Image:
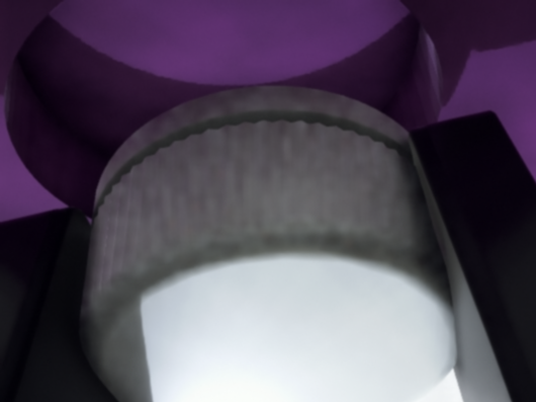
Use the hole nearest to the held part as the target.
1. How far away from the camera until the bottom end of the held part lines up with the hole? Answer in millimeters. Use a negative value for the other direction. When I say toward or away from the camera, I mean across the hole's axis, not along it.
-6.3
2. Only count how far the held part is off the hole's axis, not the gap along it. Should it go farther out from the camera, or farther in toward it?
Farther in toward the camera, 6.3 mm.
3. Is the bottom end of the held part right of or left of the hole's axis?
right
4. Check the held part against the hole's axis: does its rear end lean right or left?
left
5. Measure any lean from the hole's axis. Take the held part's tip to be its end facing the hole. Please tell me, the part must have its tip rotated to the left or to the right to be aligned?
To the left.
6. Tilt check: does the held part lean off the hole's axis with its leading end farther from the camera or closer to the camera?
farther
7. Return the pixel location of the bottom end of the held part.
x=271, y=224
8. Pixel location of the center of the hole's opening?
x=234, y=132
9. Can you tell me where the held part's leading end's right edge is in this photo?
x=438, y=210
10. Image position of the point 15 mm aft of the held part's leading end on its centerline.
x=281, y=368
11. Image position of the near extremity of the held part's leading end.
x=258, y=84
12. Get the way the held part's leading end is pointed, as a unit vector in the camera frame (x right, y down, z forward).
[-0.10, -0.75, 0.65]
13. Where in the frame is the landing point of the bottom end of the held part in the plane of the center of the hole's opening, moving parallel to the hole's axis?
x=264, y=173
